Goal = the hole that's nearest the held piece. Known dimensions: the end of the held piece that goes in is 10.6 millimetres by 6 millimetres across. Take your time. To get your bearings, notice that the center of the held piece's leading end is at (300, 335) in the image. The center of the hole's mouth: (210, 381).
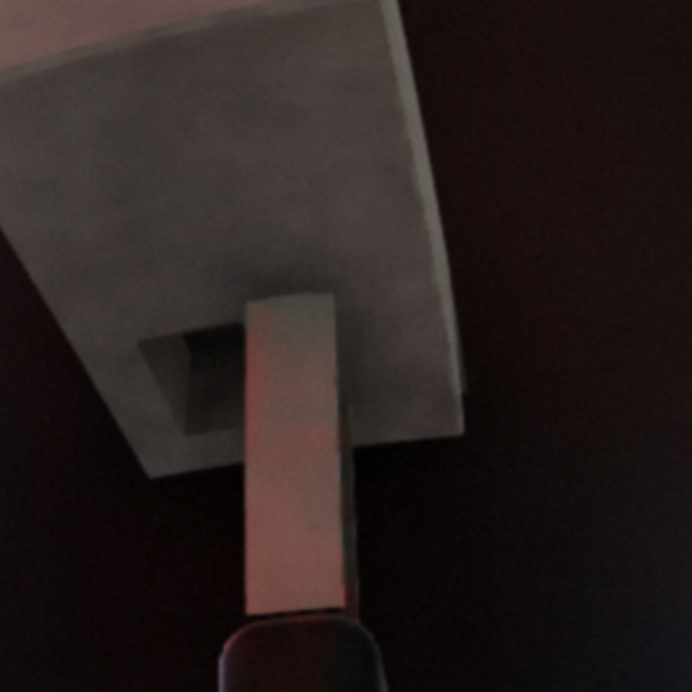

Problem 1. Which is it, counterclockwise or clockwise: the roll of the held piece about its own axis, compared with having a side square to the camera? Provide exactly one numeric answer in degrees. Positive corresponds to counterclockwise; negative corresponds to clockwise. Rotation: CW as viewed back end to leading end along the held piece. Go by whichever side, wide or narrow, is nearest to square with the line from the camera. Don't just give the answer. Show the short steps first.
Across its leading end, its midline runs from (259, 340) to (341, 331)
Square to the camera, that would run from (259, 337) to (341, 335)
So it's rolled about 8° counterclockwise
Answer: 8
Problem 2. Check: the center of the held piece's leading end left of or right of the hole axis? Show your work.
Leading end at (300, 335), hole at (210, 381)
Gap along the axis ≈ 6.8 mm
Pushed straight in, it lands at (300, 279)
Its miss has a component of 85.7 px right
Scale that way ≈ 12.5 px/mm
Offset = 85.7 / 12.5 = 6.9 mm
Answer: right
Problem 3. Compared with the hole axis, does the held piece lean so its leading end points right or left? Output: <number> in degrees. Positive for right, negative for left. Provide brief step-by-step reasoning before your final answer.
Leading end at (300, 335)
20 mm back along its center line: (305, 558)
If it were straight, that would be at (299, 541)
The difference has a component of 8.0 px right
At about 15.19 px/mm, that's 8.0 / 15.19 = 0.5 mm
Its back end leans asin(0.5 / 20) = 1° that way, so its leading end points left
Answer: -1
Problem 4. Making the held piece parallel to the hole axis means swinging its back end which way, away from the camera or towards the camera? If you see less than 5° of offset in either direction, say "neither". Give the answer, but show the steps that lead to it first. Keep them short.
If it were straight, the held piece would be seen about 44° from end-on
It's seen about 51° from end-on
Its back end leans 51 - 44 = 7° away from the camera, so its leading end points towards the camera
Answer: towards
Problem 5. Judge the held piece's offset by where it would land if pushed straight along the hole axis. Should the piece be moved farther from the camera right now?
Yes
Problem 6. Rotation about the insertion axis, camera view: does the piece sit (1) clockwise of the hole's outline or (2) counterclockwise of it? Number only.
1
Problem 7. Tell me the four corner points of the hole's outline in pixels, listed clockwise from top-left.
(135, 341), (240, 320), (280, 420), (184, 437)
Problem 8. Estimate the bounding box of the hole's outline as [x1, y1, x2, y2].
[135, 320, 280, 437]
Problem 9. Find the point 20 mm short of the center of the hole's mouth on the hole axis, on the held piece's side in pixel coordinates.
(201, 563)
